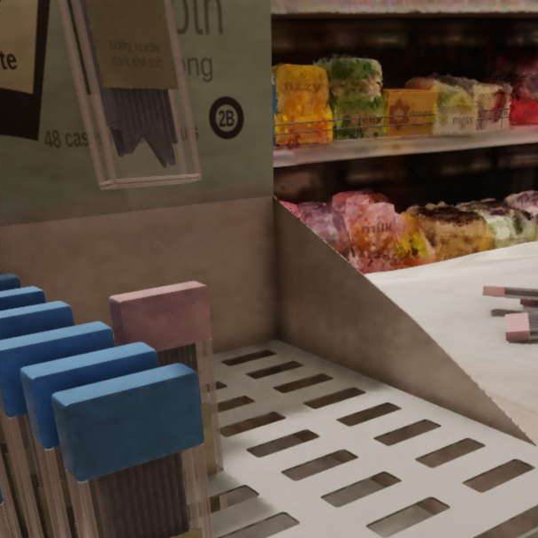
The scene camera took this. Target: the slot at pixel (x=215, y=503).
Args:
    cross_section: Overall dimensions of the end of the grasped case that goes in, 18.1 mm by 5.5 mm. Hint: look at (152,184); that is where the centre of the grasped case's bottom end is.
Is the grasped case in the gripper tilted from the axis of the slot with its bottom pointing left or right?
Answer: right
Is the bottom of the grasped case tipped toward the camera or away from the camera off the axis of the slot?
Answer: toward
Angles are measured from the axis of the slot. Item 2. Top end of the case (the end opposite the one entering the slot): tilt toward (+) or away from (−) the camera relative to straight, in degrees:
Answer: -11°
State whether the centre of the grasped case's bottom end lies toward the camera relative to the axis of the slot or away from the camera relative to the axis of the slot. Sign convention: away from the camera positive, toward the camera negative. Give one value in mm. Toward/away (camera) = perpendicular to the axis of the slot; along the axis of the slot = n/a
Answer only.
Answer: 6.0
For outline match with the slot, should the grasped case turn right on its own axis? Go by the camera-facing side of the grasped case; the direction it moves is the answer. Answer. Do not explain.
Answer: no
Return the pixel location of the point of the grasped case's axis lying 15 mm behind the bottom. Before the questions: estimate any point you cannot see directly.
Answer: (133,87)
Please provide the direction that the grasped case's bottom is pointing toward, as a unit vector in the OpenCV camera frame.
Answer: [0.14, 0.95, 0.30]
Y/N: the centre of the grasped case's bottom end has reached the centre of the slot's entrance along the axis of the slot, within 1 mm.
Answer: no
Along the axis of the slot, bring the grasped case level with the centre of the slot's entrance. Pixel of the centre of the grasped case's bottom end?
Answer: (188,491)
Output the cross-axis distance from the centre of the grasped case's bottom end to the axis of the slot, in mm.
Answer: 7.8
